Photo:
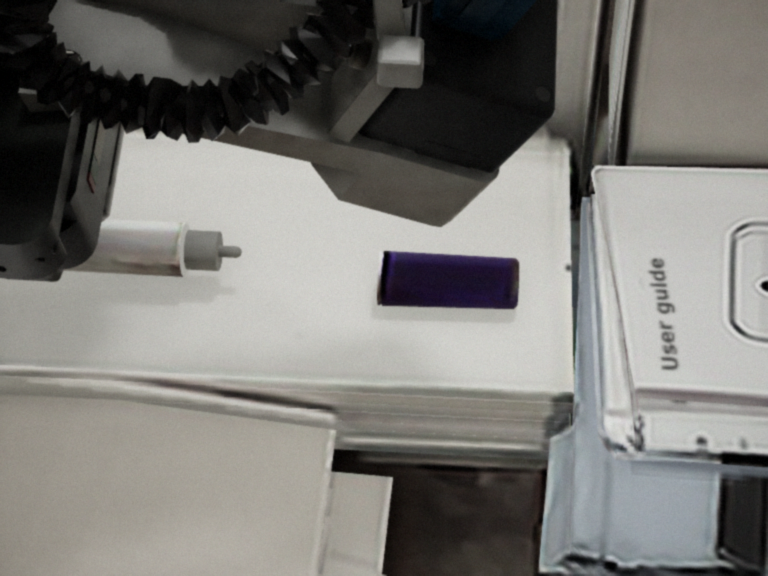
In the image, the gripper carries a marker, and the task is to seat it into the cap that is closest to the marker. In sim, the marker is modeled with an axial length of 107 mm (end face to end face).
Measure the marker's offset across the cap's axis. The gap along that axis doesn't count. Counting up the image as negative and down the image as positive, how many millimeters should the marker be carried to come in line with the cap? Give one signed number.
+4.6 mm
